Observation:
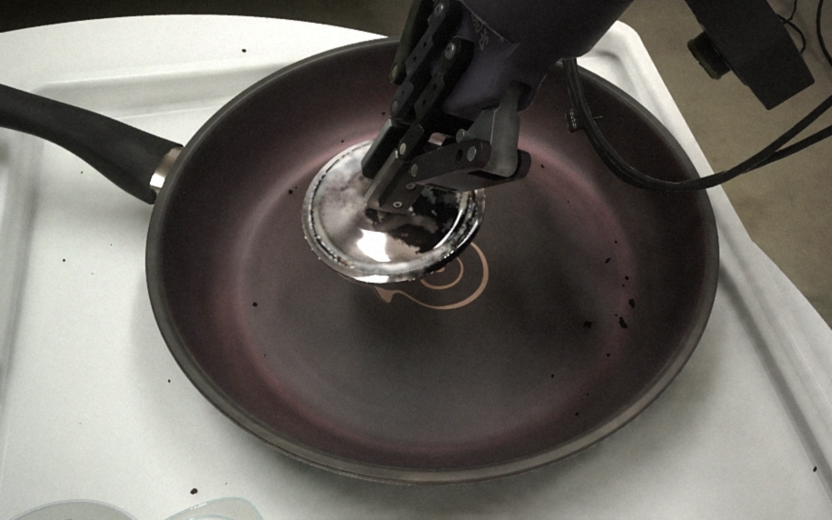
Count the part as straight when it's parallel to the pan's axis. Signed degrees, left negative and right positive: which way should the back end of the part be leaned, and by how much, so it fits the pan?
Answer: +5°
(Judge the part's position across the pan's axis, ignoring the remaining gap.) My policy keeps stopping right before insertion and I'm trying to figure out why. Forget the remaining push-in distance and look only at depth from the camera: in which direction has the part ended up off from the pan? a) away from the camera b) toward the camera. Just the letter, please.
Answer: b
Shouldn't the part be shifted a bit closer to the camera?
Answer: No
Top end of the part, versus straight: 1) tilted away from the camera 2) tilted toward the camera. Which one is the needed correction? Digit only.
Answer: 1
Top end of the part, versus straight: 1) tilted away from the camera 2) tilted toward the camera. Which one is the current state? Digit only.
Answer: 2
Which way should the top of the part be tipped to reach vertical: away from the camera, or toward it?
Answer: away
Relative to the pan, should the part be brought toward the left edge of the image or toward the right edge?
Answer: It should be brought toward the right edge.
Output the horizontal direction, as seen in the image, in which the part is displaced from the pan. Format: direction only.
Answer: left
